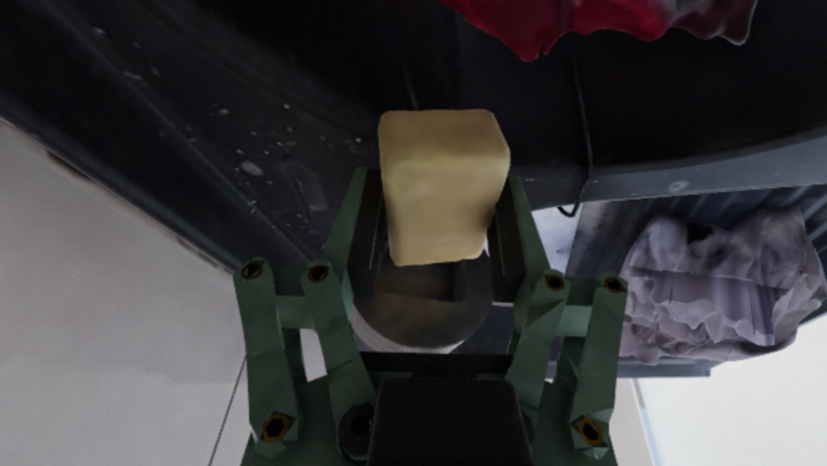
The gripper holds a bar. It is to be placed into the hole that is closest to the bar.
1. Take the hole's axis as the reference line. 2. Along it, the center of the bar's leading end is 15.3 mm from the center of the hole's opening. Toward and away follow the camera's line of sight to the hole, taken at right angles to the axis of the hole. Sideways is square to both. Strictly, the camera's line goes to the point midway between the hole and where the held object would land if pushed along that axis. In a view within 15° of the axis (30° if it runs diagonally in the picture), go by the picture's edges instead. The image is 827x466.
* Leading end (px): (433,241)
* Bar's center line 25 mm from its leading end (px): (437,211)
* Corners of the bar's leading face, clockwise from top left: (390,224), (468,217), (479,259), (395,268)
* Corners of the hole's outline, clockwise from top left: (385,237), (465,251), (466,303), (377,291)
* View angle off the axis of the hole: 29 deg
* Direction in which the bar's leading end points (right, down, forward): [-0.09, 0.61, 0.79]
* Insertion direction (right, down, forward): [-0.29, 0.55, 0.79]
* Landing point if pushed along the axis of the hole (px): (426,254)
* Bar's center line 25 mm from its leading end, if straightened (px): (447,215)
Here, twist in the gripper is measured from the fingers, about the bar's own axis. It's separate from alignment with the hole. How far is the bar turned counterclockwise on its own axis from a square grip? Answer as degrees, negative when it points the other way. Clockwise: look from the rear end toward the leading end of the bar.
10
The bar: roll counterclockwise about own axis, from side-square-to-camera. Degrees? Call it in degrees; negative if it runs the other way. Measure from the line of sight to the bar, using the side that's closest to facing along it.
14
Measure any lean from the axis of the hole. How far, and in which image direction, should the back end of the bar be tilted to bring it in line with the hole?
12° to the right
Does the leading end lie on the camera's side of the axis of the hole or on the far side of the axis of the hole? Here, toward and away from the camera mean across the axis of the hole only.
Far side
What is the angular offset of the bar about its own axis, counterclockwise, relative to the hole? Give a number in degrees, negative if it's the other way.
11
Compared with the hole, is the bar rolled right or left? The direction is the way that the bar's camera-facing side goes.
Right
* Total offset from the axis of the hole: 9.4 mm
